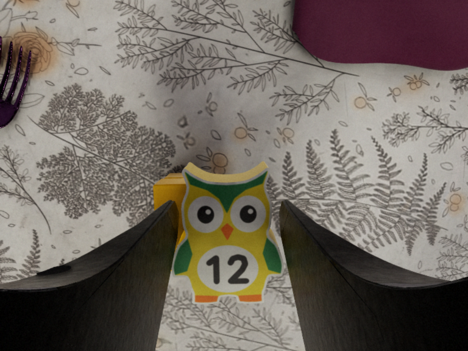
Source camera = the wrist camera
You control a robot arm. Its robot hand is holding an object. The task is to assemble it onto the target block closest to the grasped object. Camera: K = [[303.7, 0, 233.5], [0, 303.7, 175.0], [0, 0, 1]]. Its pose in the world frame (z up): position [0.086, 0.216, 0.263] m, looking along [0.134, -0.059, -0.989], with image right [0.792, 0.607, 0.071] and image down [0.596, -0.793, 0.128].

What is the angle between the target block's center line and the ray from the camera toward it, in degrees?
18
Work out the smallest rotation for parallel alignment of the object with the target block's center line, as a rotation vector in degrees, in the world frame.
[-6, 0, 0]
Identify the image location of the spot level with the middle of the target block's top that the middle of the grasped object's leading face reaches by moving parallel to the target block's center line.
(227, 221)
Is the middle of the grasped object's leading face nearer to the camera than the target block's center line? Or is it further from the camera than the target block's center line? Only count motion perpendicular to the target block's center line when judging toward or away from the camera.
nearer
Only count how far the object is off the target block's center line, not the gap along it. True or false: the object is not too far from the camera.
True
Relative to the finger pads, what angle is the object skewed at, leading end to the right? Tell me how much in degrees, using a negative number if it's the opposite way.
0
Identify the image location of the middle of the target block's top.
(178, 228)
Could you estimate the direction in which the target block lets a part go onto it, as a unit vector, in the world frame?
[0.00, 0.00, -1.00]
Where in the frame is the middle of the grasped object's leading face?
(227, 225)
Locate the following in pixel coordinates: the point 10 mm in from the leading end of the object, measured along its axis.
(227, 232)
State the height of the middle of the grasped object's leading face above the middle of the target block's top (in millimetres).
7.1
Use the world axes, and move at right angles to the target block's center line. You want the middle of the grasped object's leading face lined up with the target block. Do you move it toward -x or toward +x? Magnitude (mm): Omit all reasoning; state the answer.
19.3 mm -x
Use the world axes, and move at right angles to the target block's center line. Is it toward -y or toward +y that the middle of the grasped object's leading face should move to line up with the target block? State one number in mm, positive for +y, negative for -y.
-19.0
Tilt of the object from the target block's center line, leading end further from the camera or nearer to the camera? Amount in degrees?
5° nearer
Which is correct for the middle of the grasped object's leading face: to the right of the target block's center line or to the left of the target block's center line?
right
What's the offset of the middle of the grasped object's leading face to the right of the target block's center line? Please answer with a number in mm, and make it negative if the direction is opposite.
26.3
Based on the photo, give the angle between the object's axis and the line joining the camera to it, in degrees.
21
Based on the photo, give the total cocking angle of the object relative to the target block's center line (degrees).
6
